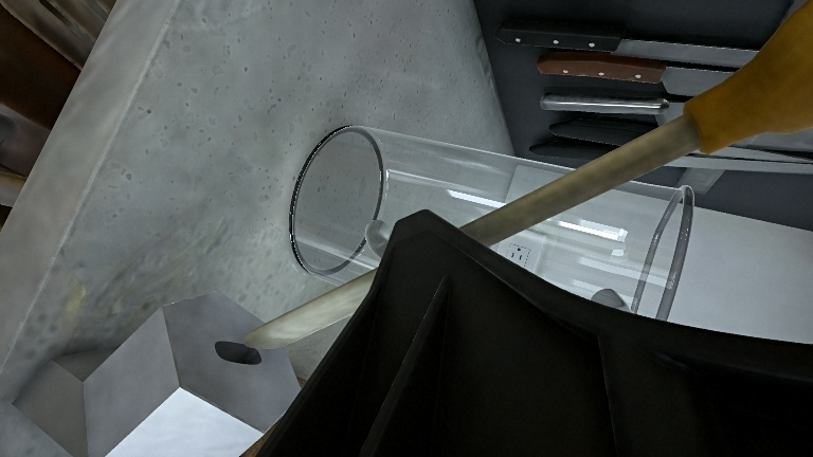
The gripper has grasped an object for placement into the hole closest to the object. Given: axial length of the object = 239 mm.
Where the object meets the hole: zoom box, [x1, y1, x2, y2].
[190, 210, 400, 420]
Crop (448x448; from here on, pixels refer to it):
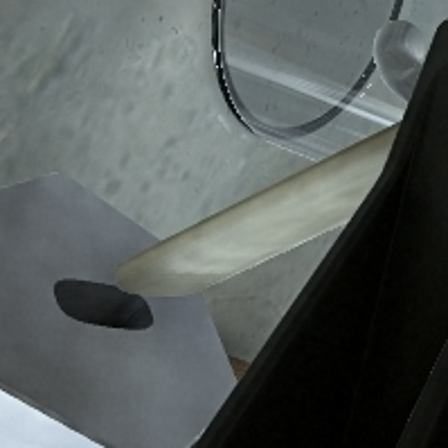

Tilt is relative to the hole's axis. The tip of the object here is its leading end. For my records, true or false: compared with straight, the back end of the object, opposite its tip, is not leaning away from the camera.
True

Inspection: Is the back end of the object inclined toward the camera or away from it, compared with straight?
The back end is inclined 21° toward the camera.

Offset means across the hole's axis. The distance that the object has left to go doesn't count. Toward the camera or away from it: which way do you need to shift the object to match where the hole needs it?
Toward

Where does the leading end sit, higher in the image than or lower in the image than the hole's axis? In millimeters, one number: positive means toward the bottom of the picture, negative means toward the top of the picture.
2

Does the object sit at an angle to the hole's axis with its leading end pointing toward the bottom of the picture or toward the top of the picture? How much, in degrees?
11° up

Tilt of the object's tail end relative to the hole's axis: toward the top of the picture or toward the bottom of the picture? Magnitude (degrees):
11° down
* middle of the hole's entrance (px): (105, 304)
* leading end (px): (150, 282)
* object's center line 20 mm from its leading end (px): (225, 245)
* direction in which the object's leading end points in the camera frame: [-0.78, 0.43, 0.46]
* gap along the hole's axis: 7 mm
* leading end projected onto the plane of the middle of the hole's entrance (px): (121, 309)
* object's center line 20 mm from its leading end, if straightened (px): (230, 208)
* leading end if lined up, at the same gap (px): (135, 277)
